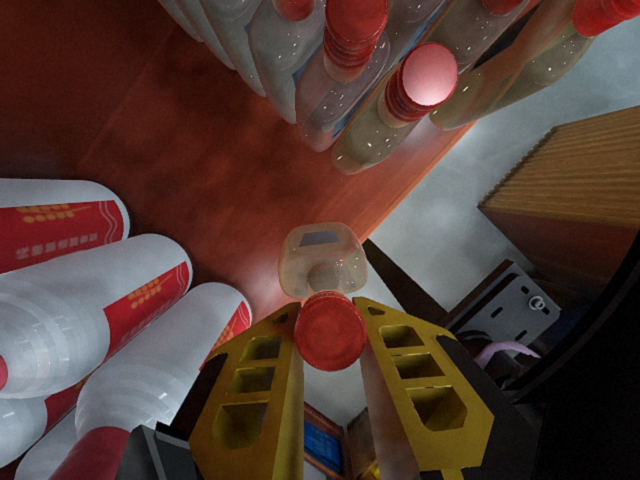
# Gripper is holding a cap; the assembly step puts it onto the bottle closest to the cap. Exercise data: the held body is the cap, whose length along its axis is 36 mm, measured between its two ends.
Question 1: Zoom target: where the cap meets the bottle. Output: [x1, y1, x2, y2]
[250, 270, 410, 430]
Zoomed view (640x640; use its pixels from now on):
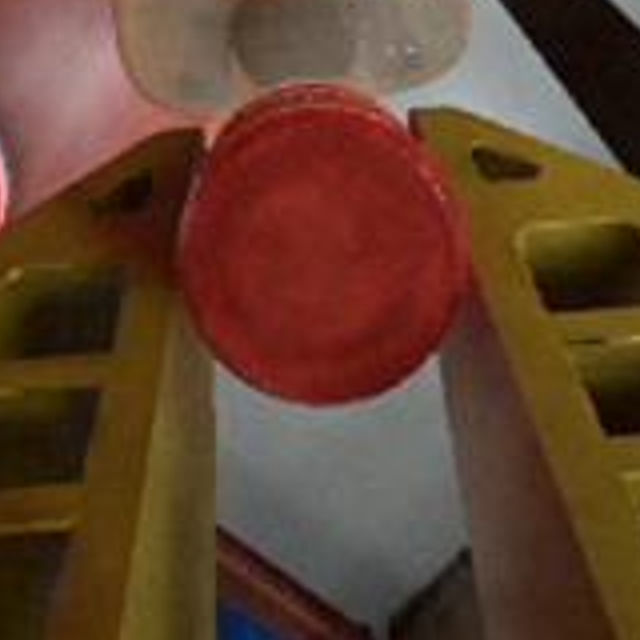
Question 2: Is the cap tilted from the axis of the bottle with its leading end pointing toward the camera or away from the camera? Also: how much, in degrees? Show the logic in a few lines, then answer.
If it were straight, the cap would be seen about 28° from end-on
It's seen about 10° from end-on
Its tail end leans 28 - 10 = 18° toward the camera, so its leading end points away from the camera
Answer: away, 18°
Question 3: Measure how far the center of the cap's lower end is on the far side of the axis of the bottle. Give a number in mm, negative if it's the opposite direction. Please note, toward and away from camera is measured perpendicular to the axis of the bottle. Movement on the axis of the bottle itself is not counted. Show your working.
Leading end at (310, 171), bottle at (305, 131)
Gap along the axis ≈ 6.3 mm
Pushed straight on, it lands at (307, 145)
Its miss has a component of 14.9 px away from the camera
Scale that way ≈ 7.85 px/mm
Offset = 14.9 / 7.85 = 1.9 mm
Answer: +1.9
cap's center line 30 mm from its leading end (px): (319, 237)
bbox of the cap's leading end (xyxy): [217, 77, 403, 268]
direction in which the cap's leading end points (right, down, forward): [0.01, 0.11, 0.99]
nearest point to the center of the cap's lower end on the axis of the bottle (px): (308, 156)
